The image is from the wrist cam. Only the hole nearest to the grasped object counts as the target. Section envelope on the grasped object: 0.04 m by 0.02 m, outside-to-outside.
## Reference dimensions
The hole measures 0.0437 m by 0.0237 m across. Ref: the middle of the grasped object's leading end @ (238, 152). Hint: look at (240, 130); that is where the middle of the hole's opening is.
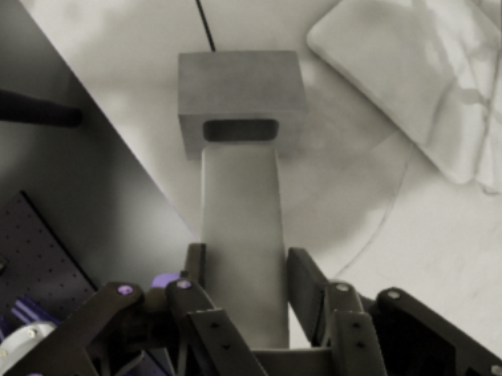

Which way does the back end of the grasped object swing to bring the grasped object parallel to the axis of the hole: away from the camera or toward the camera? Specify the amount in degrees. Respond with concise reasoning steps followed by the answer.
If it were straight, the grasped object would be seen about 61° from end-on
It's seen about 55° from end-on
Its back end leans 61 - 55 = 6° toward the camera, so its leading end points away from the camera
Answer: Away, 6°
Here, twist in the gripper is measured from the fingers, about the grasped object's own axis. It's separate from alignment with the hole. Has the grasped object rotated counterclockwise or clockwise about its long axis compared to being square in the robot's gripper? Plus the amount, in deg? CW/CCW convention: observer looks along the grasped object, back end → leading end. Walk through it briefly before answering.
Across its leading end, its midline runs from (204, 152) to (272, 151)
Square in the fingers, that would run from (205, 150) to (271, 154)
So it's rolled about 7° counterclockwise
Answer: Counterclockwise, 7°
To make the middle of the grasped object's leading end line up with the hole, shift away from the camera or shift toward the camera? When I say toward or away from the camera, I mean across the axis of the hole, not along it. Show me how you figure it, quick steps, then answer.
Leading end at (238, 152), hole at (240, 130)
Gap along the axis ≈ 16.7 mm
Pushed straight in, it lands at (237, 126)
Its miss has a component of 4.5 px toward the camera
Scale that way ≈ 0.94 px/mm
Offset = 4.5 / 0.94 = 4.8 mm
Answer: Away
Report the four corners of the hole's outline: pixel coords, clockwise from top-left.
(201, 120), (280, 118), (275, 140), (204, 142)
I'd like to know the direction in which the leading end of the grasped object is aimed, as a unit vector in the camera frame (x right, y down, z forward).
[0.06, -0.90, 0.43]
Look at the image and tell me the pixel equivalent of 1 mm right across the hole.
1.7
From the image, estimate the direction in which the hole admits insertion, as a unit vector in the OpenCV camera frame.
[0.03, -0.94, 0.33]
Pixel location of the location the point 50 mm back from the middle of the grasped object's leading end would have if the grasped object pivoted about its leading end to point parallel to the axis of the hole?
(242, 240)
